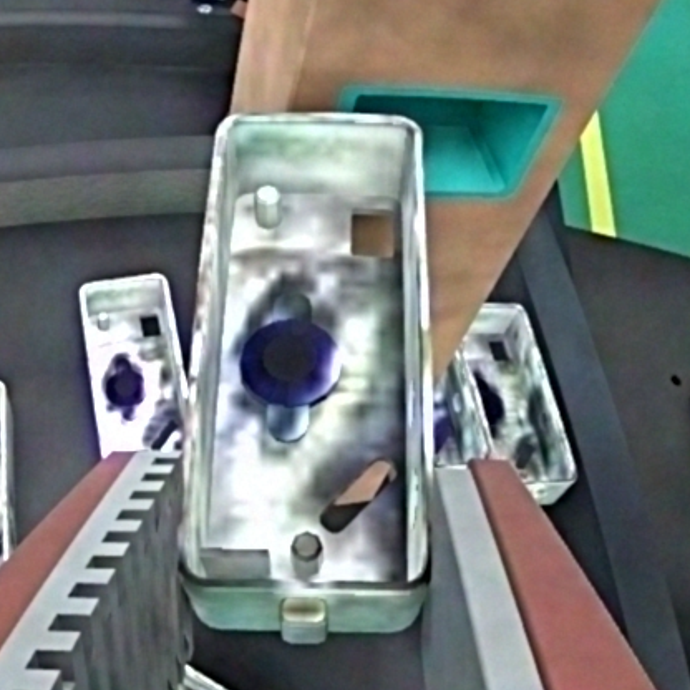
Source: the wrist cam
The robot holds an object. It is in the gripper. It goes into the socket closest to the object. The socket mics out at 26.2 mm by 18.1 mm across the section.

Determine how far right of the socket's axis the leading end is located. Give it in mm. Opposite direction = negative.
-13.8

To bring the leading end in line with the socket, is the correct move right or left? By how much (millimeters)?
right, 13.8 mm

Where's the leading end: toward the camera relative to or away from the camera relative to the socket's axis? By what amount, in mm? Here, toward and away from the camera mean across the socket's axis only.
toward, 12.2 mm

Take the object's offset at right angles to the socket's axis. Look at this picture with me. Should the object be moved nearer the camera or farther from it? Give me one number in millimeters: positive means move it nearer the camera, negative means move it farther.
-12.2 mm

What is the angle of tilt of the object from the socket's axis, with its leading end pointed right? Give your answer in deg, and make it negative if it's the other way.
14

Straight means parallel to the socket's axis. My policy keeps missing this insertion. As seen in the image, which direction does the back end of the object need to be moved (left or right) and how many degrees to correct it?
Right, 14 degrees

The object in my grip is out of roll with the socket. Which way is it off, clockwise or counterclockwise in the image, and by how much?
Counterclockwise, by 10°.

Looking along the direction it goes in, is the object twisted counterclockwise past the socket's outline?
Yes.
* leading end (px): [319, 147]
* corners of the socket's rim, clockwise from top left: [357, 94], [549, 104], [502, 192], [328, 192]
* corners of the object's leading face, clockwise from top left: [231, 105], [409, 109], [399, 189], [239, 185]
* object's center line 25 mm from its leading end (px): [313, 315]
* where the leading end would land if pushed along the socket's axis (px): [311, 122]
